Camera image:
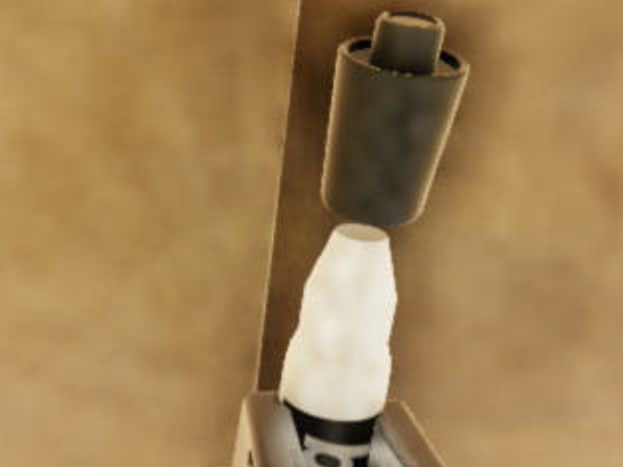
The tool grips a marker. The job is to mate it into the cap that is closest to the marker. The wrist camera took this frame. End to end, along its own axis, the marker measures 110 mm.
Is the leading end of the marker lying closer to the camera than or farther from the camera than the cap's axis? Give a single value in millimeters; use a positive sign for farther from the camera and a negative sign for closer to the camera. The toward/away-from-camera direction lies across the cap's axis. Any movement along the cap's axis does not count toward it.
-2.3

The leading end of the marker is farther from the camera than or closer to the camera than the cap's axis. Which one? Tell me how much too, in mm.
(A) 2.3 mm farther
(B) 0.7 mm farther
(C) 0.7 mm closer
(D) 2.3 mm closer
D
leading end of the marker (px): (361, 232)

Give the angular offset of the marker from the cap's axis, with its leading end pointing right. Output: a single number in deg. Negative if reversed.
-2
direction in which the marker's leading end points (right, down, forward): [0.08, -0.90, -0.44]
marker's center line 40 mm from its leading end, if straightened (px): (316, 432)
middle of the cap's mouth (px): (370, 202)
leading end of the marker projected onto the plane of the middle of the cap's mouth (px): (366, 208)

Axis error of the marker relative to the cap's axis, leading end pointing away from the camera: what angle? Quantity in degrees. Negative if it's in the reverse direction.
8

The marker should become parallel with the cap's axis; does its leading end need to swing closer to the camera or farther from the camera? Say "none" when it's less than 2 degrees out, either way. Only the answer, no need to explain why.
closer
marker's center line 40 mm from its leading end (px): (321, 451)
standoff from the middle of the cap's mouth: 4.2 mm
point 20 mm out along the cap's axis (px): (345, 311)
